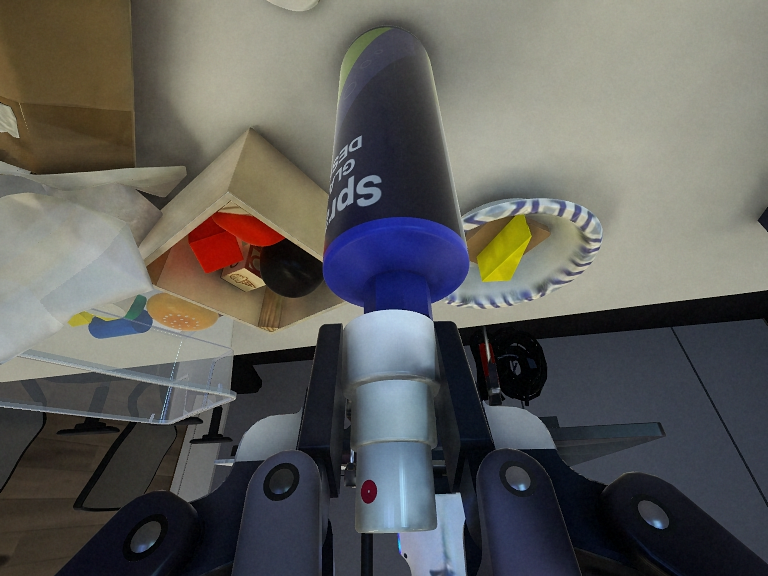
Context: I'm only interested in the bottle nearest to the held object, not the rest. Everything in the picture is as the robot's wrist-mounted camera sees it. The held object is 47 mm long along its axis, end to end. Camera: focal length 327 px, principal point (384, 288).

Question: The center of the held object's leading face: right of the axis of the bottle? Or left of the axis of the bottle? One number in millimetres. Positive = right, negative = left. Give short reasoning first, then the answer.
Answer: Leading end at (389, 332), bottle at (399, 326)
Gap along the axis ≈ 4.9 mm
Pushed straight on, it lands at (389, 317)
Its miss has a component of 9.6 px left
Scale that way ≈ 3.23 px/mm
Offset = 9.6 / 3.23 = 3.0 mm
Final answer: -3.0

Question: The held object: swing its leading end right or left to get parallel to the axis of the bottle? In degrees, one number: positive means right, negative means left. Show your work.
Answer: Leading end at (389, 332)
30 mm back along its center line: (395, 444)
If it were straight, that would be at (393, 444)
The difference has a component of 1.8 px right
At about 4.1 px/mm, that's 1.8 / 4.1 = 0.4 mm
Its back end leans asin(0.4 / 30) = 1° that way, so its leading end points left
Final answer: 1

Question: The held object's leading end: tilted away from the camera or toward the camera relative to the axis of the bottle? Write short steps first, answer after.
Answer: If it were straight, the held object would be seen about 65° from end-on
It's seen about 63° from end-on
Its back end leans 65 - 63 = 2° toward the camera, so its leading end points away from the camera
Final answer: Away

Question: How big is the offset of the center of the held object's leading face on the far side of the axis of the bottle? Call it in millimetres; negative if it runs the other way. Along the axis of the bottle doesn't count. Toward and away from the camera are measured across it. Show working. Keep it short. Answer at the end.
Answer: Leading end at (389, 332), bottle at (399, 326)
Gap along the axis ≈ 4.9 mm
Pushed straight on, it lands at (389, 317)
Its miss has a component of 8.8 px toward the camera
Scale that way ≈ 1.44 px/mm
Offset = 8.8 / 1.44 = 6.1 mm
Final answer: -6.1

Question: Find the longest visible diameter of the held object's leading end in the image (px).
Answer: 94 px

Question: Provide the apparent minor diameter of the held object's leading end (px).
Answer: 43 px

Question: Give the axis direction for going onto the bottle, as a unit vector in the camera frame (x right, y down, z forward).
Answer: [-0.02, -0.84, 0.54]

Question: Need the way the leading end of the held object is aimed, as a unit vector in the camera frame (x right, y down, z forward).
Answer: [-0.03, -0.82, 0.57]
